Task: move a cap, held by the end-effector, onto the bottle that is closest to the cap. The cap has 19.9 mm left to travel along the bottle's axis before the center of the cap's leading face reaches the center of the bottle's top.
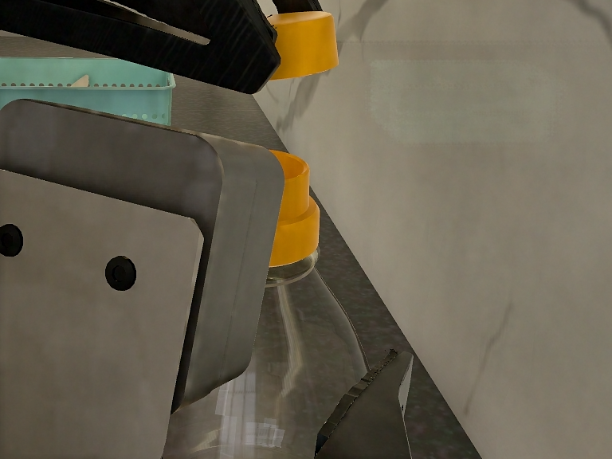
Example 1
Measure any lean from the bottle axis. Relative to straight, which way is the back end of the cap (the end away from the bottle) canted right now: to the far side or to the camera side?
Far side
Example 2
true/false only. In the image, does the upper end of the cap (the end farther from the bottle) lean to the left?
true
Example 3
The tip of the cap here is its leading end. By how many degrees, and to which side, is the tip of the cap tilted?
10° to the right
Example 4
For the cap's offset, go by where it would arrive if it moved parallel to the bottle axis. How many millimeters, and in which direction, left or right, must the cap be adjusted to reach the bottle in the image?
4.6 mm, left
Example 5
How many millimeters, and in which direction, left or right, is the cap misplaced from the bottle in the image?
4.6 mm, right
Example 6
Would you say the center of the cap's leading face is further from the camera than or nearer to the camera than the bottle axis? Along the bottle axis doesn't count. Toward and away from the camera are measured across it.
further
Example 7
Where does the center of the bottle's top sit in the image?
[259, 164]
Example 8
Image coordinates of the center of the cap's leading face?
[281, 70]
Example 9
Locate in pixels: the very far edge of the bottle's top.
[260, 147]
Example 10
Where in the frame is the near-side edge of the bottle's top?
[257, 182]
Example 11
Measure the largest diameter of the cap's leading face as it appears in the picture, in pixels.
115
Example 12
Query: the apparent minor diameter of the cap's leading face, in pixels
18
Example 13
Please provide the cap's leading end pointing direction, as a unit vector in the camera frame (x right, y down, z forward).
[0.11, 0.93, 0.35]
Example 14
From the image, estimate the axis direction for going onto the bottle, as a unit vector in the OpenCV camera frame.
[-0.06, 0.91, 0.42]
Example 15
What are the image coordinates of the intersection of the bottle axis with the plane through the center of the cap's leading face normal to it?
[262, 84]
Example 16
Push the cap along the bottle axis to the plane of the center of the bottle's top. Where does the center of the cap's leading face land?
[278, 145]
